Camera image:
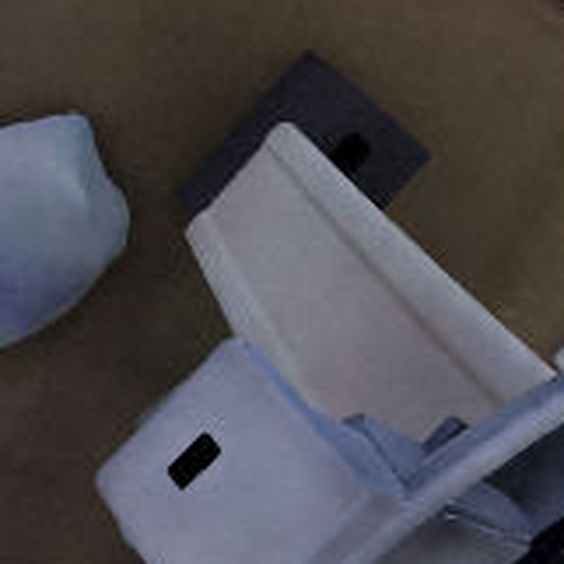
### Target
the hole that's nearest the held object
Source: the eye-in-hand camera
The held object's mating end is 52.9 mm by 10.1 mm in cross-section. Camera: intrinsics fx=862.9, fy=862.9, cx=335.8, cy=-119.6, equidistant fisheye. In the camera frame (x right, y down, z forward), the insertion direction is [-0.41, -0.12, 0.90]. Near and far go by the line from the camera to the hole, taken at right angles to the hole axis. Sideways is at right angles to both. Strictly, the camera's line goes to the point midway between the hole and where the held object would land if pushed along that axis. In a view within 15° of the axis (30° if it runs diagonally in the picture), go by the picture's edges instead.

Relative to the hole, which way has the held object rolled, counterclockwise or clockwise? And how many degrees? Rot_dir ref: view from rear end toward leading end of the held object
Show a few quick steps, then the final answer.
Across its leading end, its midline runs from x=191, y=241 to x=293, y=125
Matched to the hole, that would run from x=189, y=240 to x=295, y=127
So it's rolled about 2° counterclockwise
So: 2° counterclockwise
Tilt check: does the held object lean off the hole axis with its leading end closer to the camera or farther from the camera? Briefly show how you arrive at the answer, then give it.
Leading end at x=242, y=184
50 mm back along its center line: x=290, y=252
If it were straight, that would be at x=298, y=259
The difference has a component of 10.2 px closer to the camera
At about 2.75 px/mm, that's 10.2 / 2.75 = 3.7 mm
Its rear end leans asin(3.7 / 50) = 4° that way, so its leading end points farther from the camera
So: farther
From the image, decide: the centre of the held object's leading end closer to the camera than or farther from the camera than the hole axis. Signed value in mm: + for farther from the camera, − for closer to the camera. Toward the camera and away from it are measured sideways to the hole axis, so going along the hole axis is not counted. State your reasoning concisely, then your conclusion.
Leading end at x=242, y=184, hole at x=311, y=196
Gap along the axis ≈ 1.3 mm
Pushed straight in, it lands at x=240, y=183
Its miss has a component of 54.1 px closer to the camera
Scale that way ≈ 2.42 px/mm
Offset = 54.1 / 2.42 = 22.4 mm
So: -22.4
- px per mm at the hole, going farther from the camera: 2.3
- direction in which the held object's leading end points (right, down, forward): [-0.37, -0.07, 0.93]
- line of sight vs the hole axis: 36°
